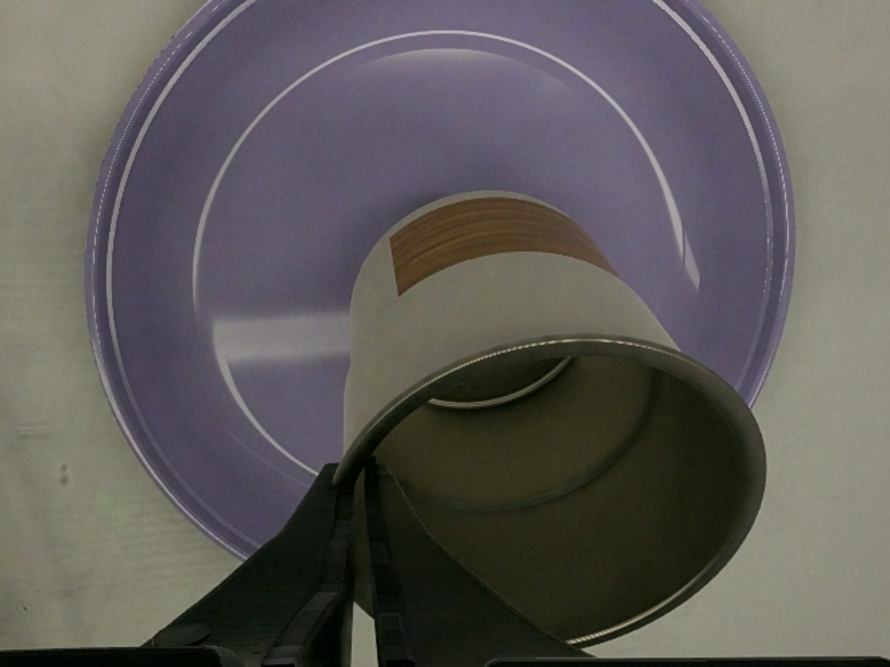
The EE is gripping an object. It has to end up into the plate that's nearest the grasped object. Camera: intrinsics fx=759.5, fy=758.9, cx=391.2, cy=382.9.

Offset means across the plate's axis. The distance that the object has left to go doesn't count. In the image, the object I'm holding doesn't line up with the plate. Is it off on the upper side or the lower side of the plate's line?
upper
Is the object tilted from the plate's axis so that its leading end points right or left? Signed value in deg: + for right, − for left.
3
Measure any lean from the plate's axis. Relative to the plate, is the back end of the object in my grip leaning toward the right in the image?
No
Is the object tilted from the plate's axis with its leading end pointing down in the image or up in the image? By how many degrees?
15° up
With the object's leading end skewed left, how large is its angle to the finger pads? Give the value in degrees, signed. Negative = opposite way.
1
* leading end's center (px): (475,308)
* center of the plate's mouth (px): (457,314)
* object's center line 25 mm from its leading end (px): (492,360)
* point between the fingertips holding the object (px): (351,451)
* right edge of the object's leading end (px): (597,307)
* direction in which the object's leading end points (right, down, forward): [-0.07, -0.57, 0.82]
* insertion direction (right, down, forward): [-0.13, -0.35, 0.93]
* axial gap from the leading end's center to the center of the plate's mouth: 9.0 mm
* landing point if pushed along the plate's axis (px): (468,299)
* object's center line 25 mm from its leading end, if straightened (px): (500,335)
